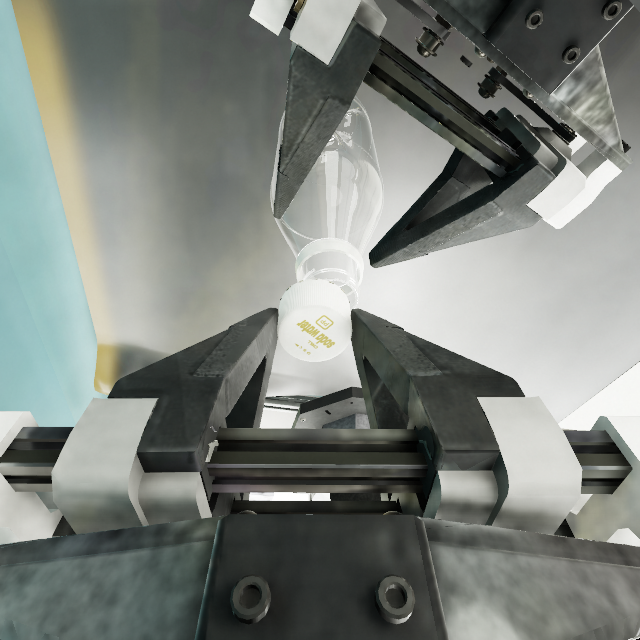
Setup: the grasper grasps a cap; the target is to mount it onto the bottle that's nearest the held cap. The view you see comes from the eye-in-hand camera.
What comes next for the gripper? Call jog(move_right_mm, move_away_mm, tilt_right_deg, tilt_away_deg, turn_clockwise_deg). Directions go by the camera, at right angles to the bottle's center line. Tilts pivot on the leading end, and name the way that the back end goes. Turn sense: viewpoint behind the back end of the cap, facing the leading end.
jog(6.8, -2.6, -1, 10, 0)
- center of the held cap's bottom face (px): (314, 308)
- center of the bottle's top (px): (330, 299)
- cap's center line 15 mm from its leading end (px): (314, 330)
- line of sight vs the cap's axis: 35°
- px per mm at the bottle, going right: 2.3
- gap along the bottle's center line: 2.6 mm
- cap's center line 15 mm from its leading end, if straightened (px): (314, 334)
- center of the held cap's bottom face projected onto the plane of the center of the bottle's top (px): (314, 304)
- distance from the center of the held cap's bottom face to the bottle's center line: 7.3 mm
